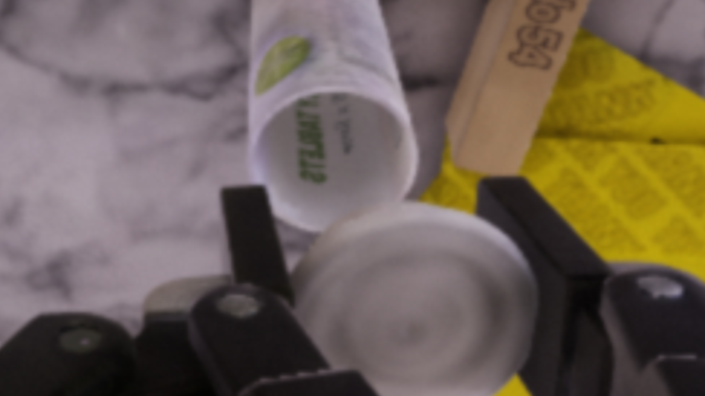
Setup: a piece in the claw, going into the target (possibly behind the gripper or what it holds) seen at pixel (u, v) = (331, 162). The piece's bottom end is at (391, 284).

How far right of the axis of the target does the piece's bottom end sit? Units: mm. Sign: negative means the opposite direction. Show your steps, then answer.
Leading end at (391, 284), target at (331, 162)
Gap along the axis ≈ 41.4 mm
Pushed straight in, it lands at (367, 145)
Its miss has a component of 38.0 px right
Scale that way ≈ 5.79 px/mm
Offset = 38.0 / 5.79 = 6.6 mm
Answer: 6.6
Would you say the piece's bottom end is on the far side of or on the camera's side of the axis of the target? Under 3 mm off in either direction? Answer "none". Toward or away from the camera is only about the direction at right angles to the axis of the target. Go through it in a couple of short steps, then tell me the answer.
Leading end at (391, 284), target at (331, 162)
Gap along the axis ≈ 41.4 mm
Pushed straight in, it lands at (367, 145)
Its miss has a component of 11.8 px towards the camera
Scale that way ≈ 4.96 px/mm
Offset = 11.8 / 4.96 = 2.4 mm
Answer: none
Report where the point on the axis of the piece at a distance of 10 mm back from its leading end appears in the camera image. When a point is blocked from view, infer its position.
(407, 326)
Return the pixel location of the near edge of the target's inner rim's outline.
(321, 91)
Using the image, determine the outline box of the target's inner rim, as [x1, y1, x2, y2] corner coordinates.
[252, 91, 411, 228]
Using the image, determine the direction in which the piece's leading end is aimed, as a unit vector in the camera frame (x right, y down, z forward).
[-0.01, -0.45, 0.89]
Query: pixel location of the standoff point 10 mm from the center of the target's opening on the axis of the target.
(334, 191)
